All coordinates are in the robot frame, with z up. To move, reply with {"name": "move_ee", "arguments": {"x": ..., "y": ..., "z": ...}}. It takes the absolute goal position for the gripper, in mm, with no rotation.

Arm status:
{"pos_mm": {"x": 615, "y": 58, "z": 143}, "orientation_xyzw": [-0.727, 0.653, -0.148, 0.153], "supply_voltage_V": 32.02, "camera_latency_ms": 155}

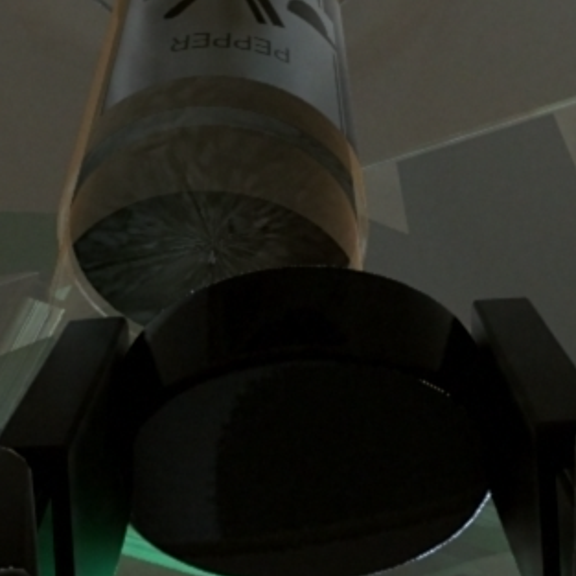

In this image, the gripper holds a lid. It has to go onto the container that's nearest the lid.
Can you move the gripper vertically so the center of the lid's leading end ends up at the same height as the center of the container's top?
{"name": "move_ee", "arguments": {"x": 615, "y": 58, "z": 121}}
